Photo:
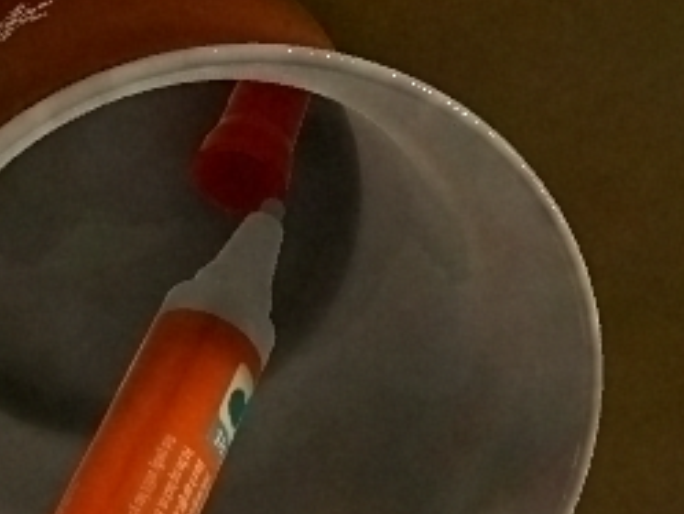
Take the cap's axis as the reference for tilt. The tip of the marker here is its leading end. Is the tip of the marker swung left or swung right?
It's swung right.

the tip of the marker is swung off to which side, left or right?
right

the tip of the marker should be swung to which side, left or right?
left

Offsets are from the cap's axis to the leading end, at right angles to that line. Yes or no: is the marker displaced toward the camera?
Yes

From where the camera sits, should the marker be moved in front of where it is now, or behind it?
behind

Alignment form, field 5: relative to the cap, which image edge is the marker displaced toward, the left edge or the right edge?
Right edge

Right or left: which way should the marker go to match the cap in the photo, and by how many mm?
Left, 6.6 mm
